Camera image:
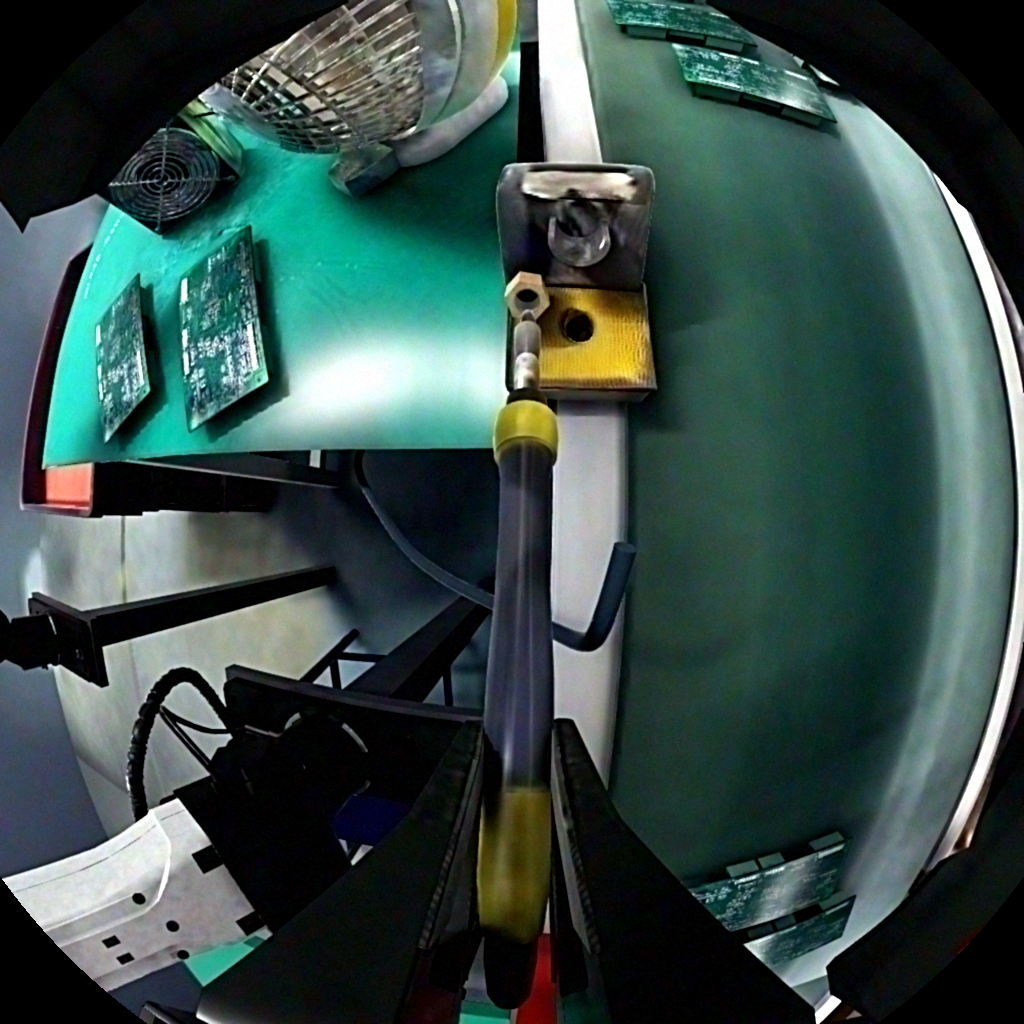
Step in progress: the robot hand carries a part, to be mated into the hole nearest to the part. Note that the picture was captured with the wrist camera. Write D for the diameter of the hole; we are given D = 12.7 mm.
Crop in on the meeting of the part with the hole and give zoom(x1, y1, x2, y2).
zoom(470, 260, 590, 380)
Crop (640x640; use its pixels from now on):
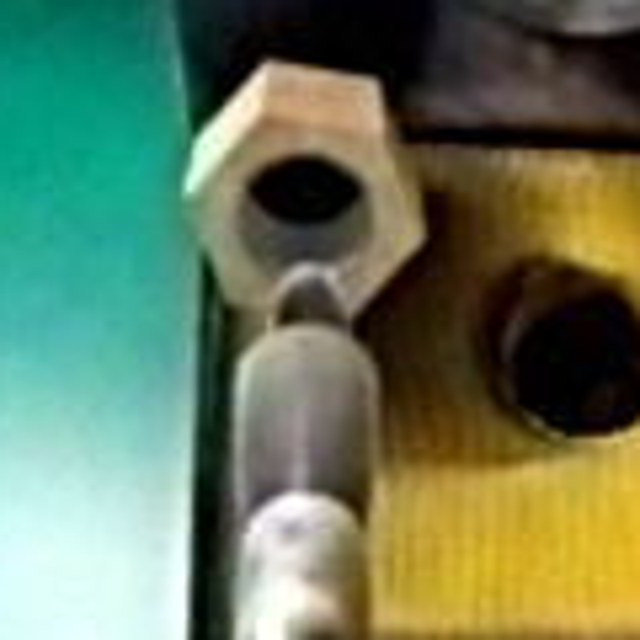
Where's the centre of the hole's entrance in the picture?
[305, 219]
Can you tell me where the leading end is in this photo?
[309, 273]
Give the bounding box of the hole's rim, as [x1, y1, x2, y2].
[236, 154, 374, 283]
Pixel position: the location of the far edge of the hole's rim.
[304, 283]
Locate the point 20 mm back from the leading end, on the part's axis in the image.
[307, 406]
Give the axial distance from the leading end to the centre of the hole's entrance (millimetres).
27
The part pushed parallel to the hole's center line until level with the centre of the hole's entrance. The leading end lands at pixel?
[310, 193]
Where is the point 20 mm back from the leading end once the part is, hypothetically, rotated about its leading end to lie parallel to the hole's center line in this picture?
[307, 349]
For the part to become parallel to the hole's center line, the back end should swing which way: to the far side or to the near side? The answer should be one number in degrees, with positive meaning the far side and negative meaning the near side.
-14
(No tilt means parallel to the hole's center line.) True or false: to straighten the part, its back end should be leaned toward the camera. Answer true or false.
true
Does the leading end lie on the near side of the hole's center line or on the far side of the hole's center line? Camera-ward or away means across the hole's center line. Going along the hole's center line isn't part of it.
Near side
